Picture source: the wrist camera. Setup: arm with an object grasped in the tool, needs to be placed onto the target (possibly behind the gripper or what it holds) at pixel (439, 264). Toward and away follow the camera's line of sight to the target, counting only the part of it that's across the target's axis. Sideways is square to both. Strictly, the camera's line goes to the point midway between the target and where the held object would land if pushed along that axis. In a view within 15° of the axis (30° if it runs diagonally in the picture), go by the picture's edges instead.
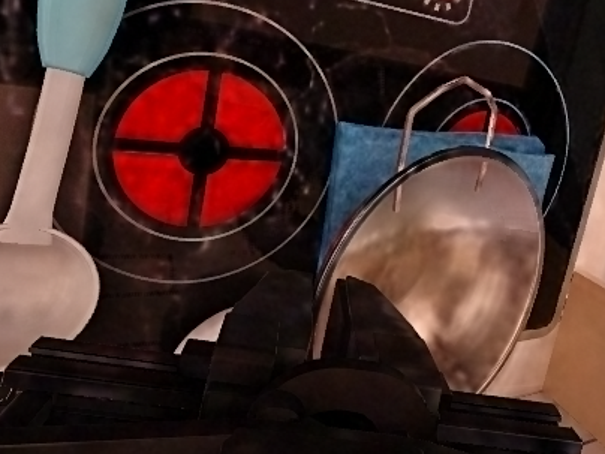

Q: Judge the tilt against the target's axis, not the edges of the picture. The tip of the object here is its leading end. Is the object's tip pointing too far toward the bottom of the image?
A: Yes

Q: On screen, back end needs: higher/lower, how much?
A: Lower, 6°

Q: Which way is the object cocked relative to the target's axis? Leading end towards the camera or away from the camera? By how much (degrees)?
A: 5° towards

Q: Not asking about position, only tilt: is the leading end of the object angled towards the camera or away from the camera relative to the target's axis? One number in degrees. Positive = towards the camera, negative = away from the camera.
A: +5

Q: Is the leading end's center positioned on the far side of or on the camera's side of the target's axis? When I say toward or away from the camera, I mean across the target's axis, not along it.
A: Camera's side

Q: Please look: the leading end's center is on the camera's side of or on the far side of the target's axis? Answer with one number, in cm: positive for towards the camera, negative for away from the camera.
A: +3.2
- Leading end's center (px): [390, 262]
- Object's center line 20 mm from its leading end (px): [427, 288]
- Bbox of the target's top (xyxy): [295, 125, 559, 409]
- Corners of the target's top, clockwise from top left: [342, 125], [559, 143], [507, 363], [295, 409]
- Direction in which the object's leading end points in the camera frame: [-0.58, -0.20, 0.79]
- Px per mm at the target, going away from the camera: 1.8
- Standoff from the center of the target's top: 1.2 cm
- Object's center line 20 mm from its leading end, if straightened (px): [420, 291]
